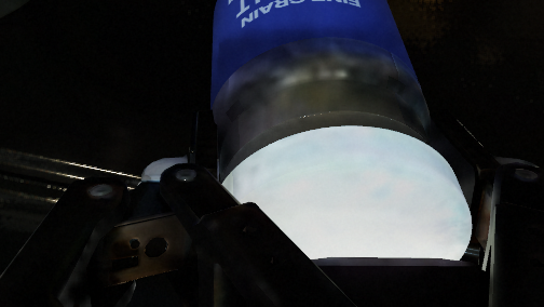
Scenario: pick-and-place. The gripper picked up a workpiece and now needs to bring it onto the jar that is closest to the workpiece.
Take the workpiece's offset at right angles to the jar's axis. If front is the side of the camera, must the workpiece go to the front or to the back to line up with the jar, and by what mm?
To the front, 4.7 mm.

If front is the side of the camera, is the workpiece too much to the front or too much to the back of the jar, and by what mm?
Too much to the back, 4.7 mm.

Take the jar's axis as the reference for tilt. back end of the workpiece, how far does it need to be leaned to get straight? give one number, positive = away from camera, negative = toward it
+3°
